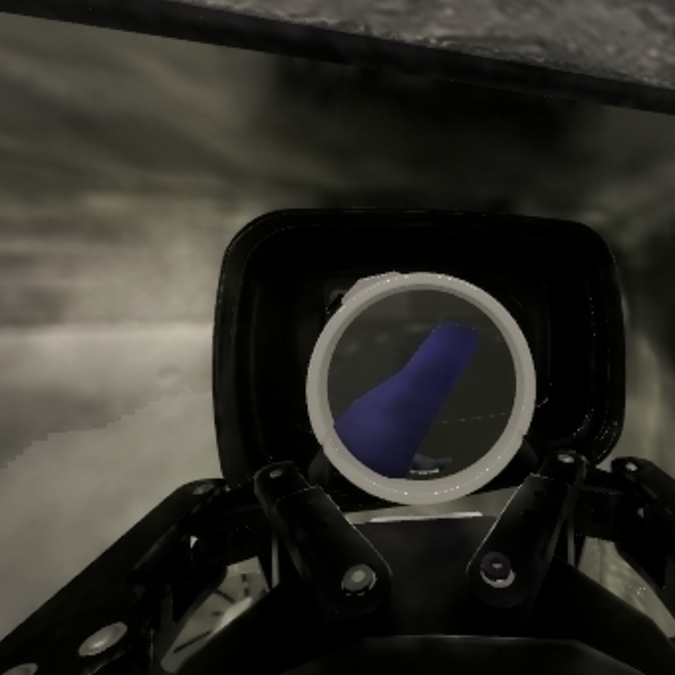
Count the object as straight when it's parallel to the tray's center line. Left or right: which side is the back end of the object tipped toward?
Left

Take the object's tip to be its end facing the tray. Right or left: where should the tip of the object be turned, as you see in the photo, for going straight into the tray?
left

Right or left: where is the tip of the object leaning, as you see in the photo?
right

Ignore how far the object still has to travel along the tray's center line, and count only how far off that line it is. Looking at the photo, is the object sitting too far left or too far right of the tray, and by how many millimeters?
Too far left, 23.6 mm

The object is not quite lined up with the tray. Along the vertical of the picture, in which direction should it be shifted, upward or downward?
Upward
